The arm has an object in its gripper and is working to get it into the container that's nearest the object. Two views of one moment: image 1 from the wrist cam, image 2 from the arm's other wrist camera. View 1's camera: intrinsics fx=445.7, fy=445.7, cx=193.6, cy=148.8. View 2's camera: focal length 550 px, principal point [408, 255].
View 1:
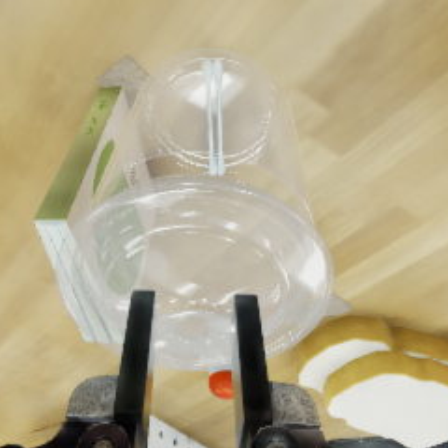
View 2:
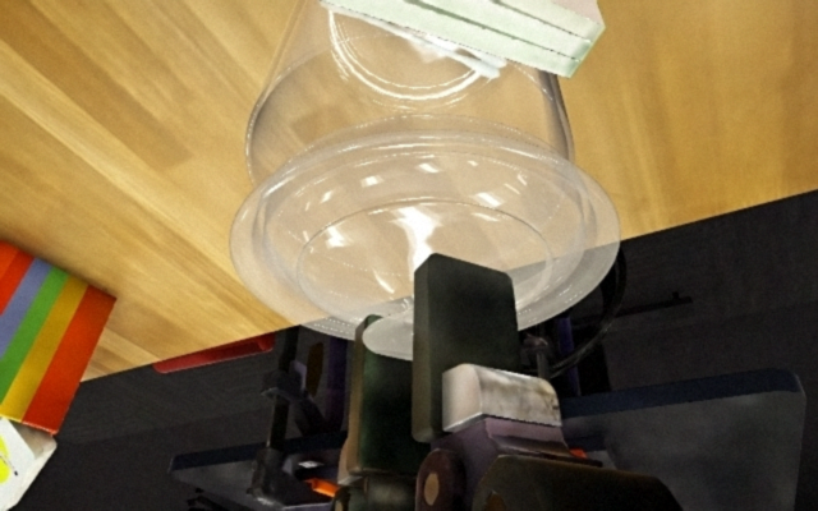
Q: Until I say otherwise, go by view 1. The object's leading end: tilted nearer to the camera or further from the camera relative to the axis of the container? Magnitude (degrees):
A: 6° further
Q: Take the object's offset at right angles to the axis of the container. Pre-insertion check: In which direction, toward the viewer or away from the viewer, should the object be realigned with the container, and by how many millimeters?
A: Away from the viewer, 4.7 mm
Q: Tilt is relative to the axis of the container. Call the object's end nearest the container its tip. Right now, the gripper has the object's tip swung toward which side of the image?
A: Left
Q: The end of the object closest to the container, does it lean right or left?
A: It leans left.
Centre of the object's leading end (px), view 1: [195, 266]
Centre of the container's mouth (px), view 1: [200, 238]
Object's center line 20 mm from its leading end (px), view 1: [194, 313]
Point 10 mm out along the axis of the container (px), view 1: [198, 259]
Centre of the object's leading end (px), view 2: [422, 232]
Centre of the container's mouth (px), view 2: [408, 182]
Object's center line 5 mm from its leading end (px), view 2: [423, 248]
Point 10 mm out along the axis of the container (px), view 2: [406, 208]
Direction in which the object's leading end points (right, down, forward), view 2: [-0.01, -0.84, 0.54]
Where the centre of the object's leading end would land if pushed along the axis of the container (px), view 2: [424, 186]
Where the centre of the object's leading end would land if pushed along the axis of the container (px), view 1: [198, 230]
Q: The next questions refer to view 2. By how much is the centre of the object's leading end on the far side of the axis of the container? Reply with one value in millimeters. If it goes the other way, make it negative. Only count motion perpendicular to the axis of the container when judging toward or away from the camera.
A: +1.5
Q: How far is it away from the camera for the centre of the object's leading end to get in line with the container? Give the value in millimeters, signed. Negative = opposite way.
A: -1.5
